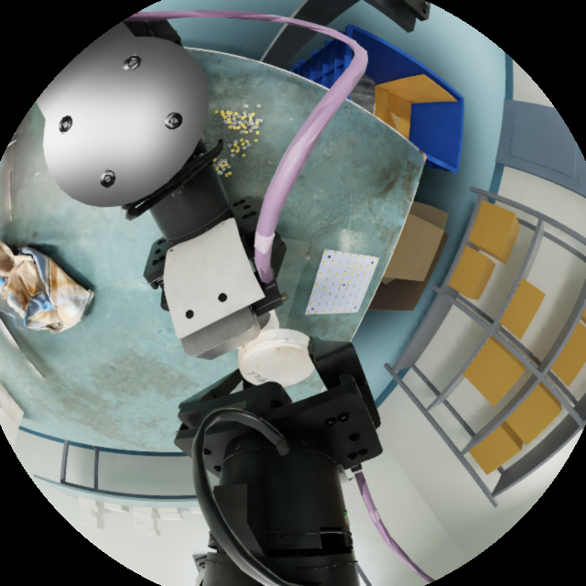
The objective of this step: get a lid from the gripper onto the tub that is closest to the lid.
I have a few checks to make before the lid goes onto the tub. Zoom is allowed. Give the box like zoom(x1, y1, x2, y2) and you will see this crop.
zoom(170, 270, 320, 420)
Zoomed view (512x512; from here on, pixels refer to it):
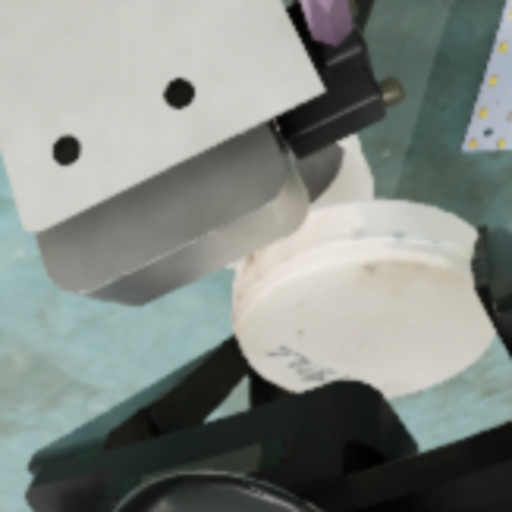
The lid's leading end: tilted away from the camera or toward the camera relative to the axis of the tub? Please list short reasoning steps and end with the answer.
Leading end at x=364, y=286
10 mm back along its center line: x=369, y=319
If it were straight, that would be at x=377, y=316
The difference has a component of 0.9 px away from the camera
At about 2.59 px/mm, that's 0.9 / 2.59 = 0.3 mm
Its rear end leans asin(0.3 / 10) = 2° that way, so its leading end points toward the camera
So: toward
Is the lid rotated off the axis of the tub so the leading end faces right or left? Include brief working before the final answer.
Leading end at x=364, y=286
10 mm back along its center line: x=369, y=319
If it were straight, that would be at x=377, y=316
The difference has a component of 9.5 px left
At about 4.31 px/mm, that's 9.5 / 4.31 = 2.2 mm
Its rear end leans asin(2.2 / 10) = 13° that way, so its leading end points right
So: right
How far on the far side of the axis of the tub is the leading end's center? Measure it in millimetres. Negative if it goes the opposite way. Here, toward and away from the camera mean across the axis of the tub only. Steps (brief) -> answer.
Leading end at x=364, y=286, tub at x=282, y=206
Gap along the axis ≈ 39.4 mm
Pushed straight on, it lands at x=321, y=186
Its miss has a component of 5.5 px toward the camera
Scale that way ≈ 2.66 px/mm
Offset = 5.5 / 2.66 = 2.1 mm
So: -2.1
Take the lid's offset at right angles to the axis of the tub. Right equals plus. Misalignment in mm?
12.1 mm
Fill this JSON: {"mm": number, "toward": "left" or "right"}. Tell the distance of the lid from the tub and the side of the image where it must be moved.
{"mm": 12.1, "toward": "left"}
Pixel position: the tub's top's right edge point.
x=371, y=173
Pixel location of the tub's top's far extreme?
x=307, y=266
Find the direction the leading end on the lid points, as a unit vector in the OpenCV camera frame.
[-0.15, -0.60, 0.79]
